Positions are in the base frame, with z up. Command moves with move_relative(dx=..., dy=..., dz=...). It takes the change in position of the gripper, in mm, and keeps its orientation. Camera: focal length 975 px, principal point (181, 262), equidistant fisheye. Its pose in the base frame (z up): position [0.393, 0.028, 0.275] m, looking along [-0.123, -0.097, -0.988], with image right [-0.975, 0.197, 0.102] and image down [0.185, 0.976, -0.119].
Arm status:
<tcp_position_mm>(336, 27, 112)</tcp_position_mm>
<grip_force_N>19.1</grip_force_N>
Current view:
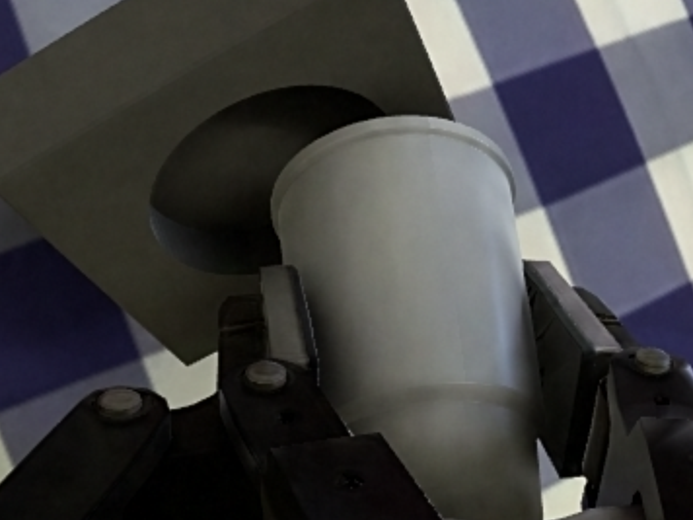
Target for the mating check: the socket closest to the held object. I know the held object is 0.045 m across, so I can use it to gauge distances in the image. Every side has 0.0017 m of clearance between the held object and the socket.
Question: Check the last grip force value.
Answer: 19.1 N
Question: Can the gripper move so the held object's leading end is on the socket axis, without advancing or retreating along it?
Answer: move_relative(dx=20, dy=1, dz=0)
